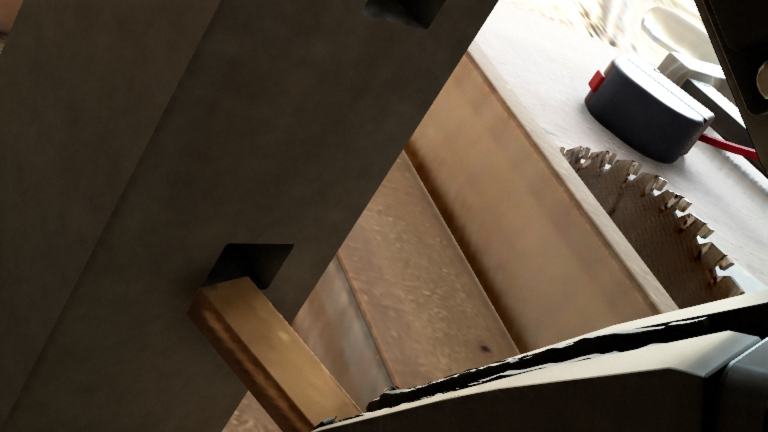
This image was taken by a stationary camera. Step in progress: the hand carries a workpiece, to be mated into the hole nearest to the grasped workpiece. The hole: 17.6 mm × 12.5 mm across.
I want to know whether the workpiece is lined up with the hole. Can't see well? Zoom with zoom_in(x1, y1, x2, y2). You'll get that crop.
zoom_in(70, 132, 370, 432)
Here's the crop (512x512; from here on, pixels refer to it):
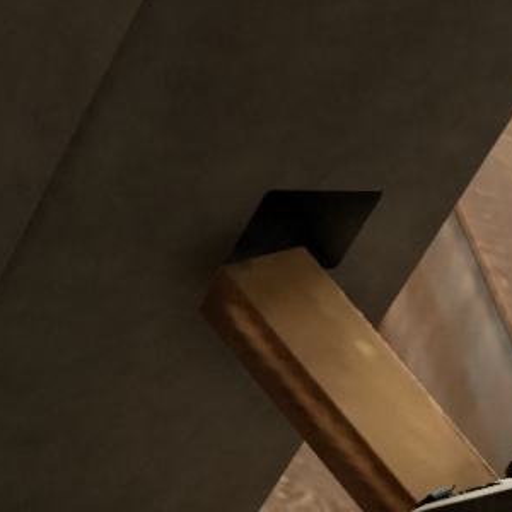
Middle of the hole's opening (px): (303, 231)
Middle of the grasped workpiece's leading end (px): (248, 274)
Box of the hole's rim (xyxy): [219, 189, 384, 272]
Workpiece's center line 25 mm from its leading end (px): (385, 436)
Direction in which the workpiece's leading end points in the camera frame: [-0.64, -0.67, 0.38]
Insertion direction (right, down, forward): [-0.55, -0.65, 0.52]
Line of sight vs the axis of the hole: 56.2 degrees
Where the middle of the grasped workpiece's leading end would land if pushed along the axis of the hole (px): (237, 257)
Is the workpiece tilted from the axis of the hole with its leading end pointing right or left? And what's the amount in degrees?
Left, 5.1 degrees
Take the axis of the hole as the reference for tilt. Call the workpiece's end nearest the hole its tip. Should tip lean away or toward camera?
away
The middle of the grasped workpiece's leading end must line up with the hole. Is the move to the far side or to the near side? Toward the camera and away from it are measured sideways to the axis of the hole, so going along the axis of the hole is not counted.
Far side
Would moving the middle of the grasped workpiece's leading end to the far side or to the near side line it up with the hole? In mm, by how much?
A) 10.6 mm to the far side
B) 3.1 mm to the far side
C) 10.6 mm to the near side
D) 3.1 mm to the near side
B
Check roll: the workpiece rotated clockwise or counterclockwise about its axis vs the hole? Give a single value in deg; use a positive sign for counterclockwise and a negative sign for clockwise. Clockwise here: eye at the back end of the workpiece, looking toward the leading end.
+8.0
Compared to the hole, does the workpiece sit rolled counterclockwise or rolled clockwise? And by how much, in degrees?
Counterclockwise, 8.0 degrees
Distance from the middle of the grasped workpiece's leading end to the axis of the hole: 8.4 mm
